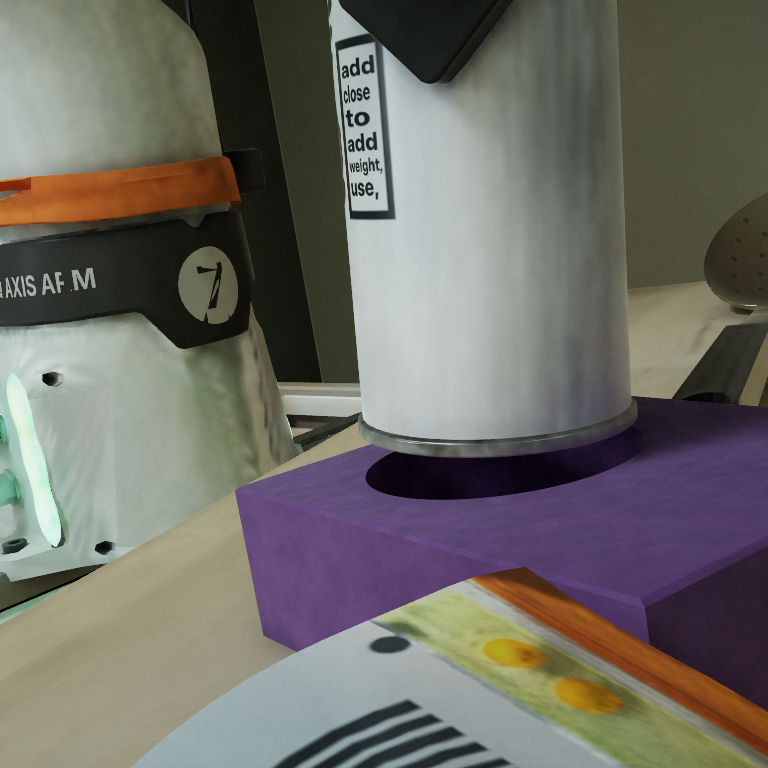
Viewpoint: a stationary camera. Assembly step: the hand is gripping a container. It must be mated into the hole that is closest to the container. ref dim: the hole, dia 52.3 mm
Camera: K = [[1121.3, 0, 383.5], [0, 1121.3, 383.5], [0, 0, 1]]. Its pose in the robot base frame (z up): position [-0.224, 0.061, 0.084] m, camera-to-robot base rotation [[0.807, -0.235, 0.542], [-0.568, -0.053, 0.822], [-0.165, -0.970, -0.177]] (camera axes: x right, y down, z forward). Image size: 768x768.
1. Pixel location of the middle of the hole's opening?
(503, 454)
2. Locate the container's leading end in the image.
(496, 420)
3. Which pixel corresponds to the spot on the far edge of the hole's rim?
(498, 423)
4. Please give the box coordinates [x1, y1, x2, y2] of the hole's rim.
[366, 417, 646, 499]
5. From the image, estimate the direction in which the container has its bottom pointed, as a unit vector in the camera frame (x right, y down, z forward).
[0.08, 0.98, 0.20]
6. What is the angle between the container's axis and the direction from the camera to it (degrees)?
76
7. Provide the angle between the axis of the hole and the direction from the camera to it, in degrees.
75
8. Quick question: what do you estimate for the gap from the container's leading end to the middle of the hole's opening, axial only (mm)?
6.5
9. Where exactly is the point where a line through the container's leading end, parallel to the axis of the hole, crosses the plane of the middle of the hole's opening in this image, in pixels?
(501, 453)
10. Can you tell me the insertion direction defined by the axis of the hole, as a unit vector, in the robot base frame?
[0.00, 0.00, -1.00]
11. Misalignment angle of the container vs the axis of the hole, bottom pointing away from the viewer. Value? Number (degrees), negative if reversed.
1
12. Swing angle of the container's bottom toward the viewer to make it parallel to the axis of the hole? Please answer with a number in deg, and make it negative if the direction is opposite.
1
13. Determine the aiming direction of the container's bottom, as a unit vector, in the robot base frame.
[-0.06, 0.07, -1.00]
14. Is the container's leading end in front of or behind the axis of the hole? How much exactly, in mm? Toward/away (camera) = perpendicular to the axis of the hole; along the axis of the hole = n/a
0.7 mm behind
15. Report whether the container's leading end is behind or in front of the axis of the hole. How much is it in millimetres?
0.7 mm behind
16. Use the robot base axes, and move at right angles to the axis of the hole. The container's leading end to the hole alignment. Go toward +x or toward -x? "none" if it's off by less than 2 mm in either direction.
none
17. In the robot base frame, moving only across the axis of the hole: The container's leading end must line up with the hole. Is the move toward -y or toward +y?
-y
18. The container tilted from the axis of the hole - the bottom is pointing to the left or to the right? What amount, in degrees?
5° left
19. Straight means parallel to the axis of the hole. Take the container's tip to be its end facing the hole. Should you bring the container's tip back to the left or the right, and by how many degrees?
The right, 5°
